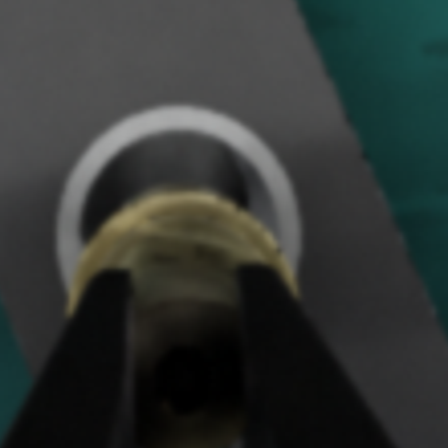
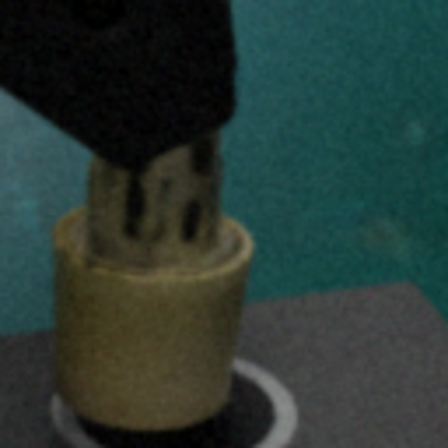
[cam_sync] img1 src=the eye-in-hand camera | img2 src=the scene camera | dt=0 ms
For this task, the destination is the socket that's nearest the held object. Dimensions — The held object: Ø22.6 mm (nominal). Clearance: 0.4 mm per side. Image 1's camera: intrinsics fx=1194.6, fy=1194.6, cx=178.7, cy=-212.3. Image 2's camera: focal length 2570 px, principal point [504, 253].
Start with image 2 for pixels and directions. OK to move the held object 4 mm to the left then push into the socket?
No. That move goes the wrong way. Tilt the held object's tail end 5° toward the viewer, pivoting on its leading end. Shift the held object 4 mm to the right. Then guide it straight in.
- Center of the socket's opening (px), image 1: [179, 234]
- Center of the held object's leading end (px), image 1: [182, 275]
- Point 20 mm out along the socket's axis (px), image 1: [199, 268]
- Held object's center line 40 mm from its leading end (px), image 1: [187, 375]
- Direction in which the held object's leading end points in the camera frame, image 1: [-0.01, 0.20, 0.98]
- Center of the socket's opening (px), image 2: [175, 409]
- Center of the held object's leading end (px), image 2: [142, 391]
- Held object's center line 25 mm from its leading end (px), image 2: [156, 191]
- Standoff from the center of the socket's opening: 2 mm
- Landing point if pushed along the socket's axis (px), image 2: [140, 407]
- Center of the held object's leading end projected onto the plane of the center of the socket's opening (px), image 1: [180, 271]
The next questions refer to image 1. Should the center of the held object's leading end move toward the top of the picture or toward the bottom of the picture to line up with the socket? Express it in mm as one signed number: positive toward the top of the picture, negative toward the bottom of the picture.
4
